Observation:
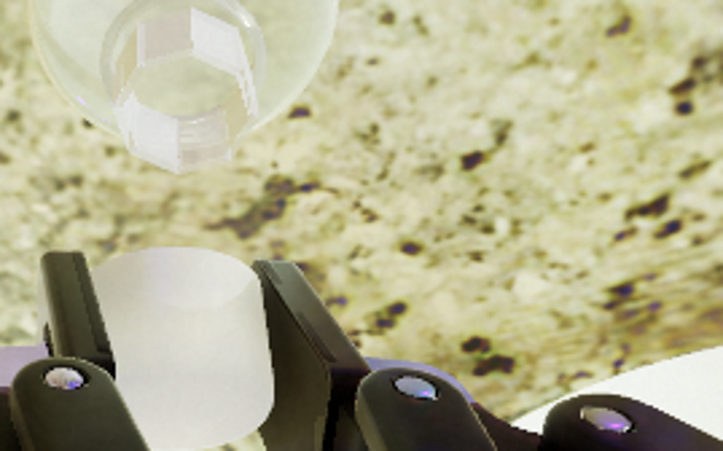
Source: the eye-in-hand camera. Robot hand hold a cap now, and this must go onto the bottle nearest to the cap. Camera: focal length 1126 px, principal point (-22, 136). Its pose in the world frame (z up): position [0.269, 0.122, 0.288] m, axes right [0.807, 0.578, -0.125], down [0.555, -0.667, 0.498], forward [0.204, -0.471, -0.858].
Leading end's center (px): (166, 296)
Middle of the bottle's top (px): (185, 113)
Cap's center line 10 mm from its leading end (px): (172, 356)
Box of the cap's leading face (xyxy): [74, 245, 262, 341]
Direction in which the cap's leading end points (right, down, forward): [0.03, -0.78, 0.62]
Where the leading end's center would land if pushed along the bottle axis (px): (164, 217)
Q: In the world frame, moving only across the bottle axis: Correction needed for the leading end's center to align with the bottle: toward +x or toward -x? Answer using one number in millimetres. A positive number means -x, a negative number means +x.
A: 10
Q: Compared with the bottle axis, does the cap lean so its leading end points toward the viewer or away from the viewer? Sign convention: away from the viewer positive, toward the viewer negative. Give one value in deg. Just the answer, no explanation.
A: -21.8
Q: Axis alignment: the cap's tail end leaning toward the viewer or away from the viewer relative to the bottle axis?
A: Away
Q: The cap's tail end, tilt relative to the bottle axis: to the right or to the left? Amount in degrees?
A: 2.4 degrees right
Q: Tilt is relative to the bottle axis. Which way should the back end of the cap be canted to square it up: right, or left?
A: It should be canted left.
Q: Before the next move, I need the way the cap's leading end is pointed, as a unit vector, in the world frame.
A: [-0.28, 0.24, -0.93]
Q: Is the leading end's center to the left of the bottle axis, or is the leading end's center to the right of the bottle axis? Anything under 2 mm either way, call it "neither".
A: Left
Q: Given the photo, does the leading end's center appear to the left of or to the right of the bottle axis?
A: Left
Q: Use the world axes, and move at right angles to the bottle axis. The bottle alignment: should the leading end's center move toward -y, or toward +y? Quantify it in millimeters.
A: 17 mm +y
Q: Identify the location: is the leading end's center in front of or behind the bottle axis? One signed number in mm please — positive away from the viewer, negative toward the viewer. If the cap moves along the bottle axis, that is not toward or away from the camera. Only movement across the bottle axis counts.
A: 20
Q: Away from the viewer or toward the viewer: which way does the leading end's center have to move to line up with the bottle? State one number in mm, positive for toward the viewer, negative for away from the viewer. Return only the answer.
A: 20
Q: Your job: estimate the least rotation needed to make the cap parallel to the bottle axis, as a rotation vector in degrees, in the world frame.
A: [-14, -17, 0]
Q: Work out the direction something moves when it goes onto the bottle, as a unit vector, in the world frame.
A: [0.00, 0.00, -1.00]
